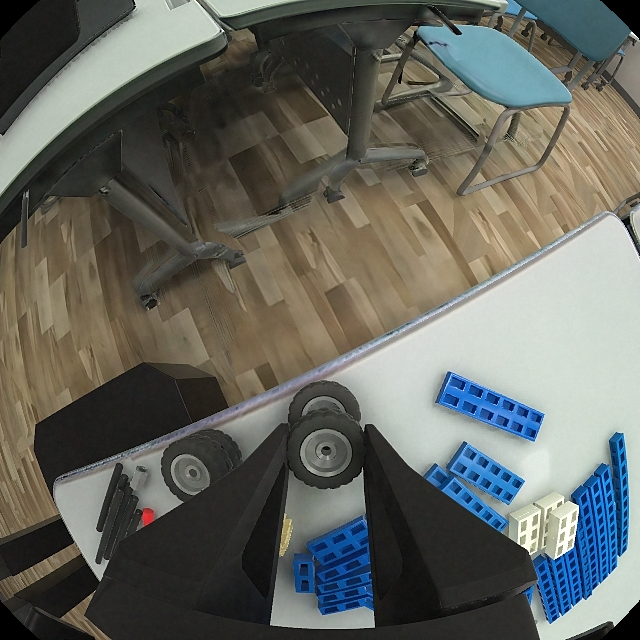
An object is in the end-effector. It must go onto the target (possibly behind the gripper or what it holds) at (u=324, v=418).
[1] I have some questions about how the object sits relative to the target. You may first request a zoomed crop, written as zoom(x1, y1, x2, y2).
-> zoom(210, 350, 420, 560)
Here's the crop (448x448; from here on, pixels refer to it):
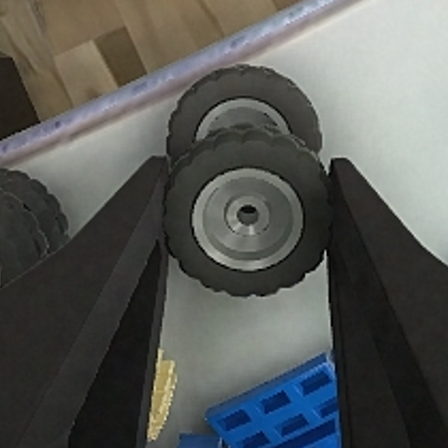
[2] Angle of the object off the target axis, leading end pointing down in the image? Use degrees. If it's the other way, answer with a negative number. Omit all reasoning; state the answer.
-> -1
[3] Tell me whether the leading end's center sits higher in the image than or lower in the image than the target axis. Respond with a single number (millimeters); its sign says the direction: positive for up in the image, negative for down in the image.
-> -10
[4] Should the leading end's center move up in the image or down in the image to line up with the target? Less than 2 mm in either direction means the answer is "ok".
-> Up
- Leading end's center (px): (249, 198)
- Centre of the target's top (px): (243, 146)
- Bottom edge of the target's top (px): (243, 219)
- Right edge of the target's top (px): (320, 145)
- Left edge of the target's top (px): (166, 145)
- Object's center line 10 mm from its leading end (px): (248, 214)
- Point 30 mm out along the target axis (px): (235, 183)
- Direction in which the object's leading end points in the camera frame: [0.04, 0.14, 0.99]
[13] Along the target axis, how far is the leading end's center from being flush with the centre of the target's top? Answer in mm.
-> Unclear when looking along the axis: probably 0 to 6 mm. A side view would settle it.
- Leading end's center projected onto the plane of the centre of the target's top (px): (249, 195)
